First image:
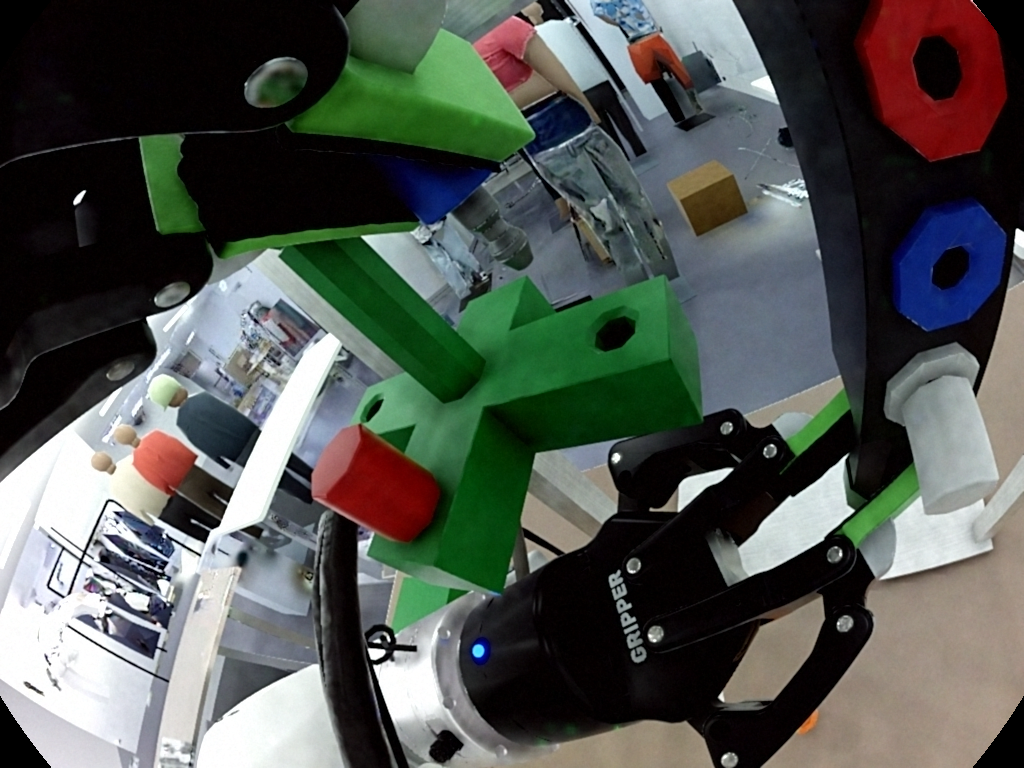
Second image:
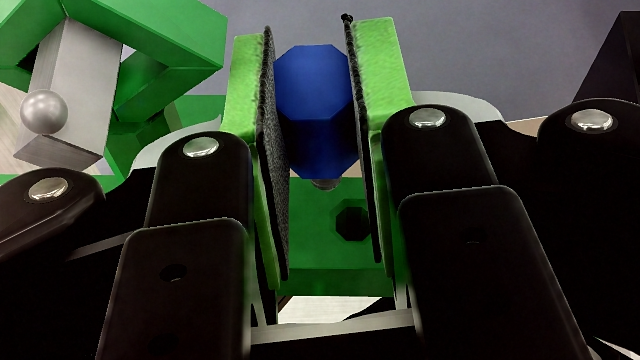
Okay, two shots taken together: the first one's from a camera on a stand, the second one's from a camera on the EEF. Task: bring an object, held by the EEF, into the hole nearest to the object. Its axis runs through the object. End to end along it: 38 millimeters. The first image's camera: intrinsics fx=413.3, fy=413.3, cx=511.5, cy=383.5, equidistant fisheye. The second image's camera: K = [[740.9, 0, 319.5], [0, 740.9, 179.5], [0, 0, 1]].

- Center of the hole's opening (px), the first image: [611, 328]
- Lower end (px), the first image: [526, 264]
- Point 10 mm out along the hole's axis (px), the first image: [587, 292]
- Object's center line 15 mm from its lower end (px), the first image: [470, 202]
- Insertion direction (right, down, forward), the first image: [0.59, 0.59, 0.55]
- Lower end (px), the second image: [327, 184]
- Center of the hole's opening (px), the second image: [354, 221]
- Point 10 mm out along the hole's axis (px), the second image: [355, 203]
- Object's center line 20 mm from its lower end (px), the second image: [319, 135]
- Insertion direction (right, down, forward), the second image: [0.02, 0.46, 0.89]
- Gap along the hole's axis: 20.8 mm
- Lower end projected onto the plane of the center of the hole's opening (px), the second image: [328, 223]
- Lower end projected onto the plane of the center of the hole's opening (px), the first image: [584, 339]
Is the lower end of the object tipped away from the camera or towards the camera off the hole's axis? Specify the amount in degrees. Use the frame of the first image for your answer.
2 deg towards
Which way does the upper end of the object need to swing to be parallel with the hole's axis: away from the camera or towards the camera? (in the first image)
Towards
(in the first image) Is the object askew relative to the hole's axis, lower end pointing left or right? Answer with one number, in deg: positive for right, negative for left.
+2
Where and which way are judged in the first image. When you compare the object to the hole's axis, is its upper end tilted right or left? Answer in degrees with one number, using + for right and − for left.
-2
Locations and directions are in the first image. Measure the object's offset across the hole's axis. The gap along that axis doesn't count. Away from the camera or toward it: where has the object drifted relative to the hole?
Away from it
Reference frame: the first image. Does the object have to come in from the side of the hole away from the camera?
Yes
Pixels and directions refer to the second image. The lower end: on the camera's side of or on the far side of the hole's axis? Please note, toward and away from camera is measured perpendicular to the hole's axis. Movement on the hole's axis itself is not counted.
Camera's side
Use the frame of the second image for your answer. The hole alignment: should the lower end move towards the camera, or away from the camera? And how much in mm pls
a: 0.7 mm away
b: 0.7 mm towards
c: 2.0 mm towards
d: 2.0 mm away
a
